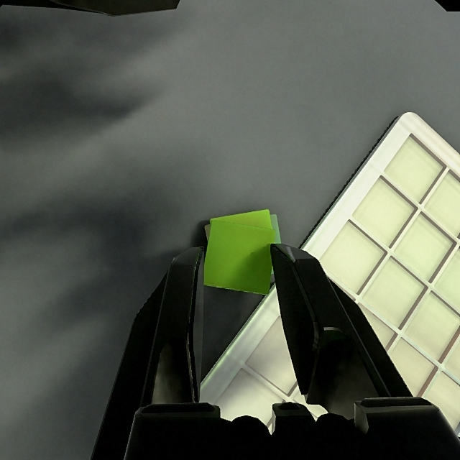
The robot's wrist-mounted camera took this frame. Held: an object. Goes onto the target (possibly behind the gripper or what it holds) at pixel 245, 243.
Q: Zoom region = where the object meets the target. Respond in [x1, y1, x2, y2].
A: [150, 180, 340, 370]
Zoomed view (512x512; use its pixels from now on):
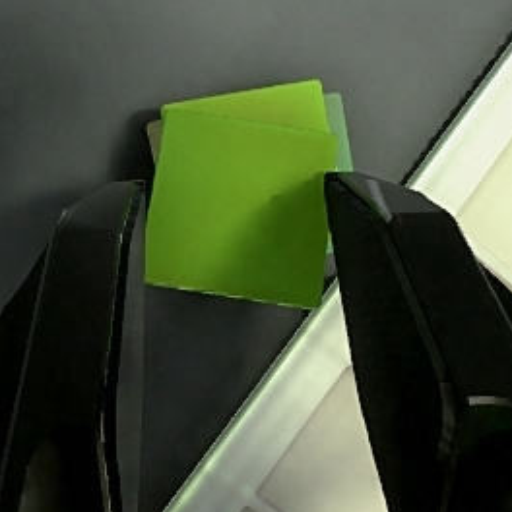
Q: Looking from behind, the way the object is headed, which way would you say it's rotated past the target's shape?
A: Clockwise.
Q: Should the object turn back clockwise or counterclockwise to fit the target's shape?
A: counterclockwise
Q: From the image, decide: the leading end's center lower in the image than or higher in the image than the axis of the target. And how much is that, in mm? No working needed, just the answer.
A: 5 mm lower
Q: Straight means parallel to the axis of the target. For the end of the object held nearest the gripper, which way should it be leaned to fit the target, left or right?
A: right
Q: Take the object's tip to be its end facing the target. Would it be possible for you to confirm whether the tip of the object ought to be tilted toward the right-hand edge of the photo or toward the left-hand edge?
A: It ought to be tilted toward the left-hand edge.
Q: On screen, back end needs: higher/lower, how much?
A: Lower, 16°
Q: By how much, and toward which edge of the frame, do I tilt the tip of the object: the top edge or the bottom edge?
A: 16° toward the top edge
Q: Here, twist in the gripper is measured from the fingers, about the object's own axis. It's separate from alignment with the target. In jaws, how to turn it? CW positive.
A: -9°
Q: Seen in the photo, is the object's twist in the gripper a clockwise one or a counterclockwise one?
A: It's a clockwise twist.
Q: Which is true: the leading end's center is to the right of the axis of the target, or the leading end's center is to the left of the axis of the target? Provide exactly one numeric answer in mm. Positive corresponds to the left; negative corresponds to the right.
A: 4
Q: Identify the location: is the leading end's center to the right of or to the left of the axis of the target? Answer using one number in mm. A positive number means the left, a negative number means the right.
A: 4
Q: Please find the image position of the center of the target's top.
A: (256, 172)
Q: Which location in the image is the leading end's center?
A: (239, 208)
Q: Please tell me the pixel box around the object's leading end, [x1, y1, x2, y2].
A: [136, 114, 335, 311]
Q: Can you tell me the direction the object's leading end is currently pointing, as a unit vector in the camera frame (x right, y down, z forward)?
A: [-0.04, 0.32, 0.95]
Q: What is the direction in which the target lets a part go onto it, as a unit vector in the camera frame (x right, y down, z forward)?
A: [-0.15, 0.04, 0.99]
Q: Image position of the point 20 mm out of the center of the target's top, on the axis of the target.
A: (287, 173)
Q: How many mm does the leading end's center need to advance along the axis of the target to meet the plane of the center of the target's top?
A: Can't tell exactly from nearly end-on: probably 1 to 14 mm. A side view would help.
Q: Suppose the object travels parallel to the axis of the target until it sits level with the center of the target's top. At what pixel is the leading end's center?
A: (231, 206)
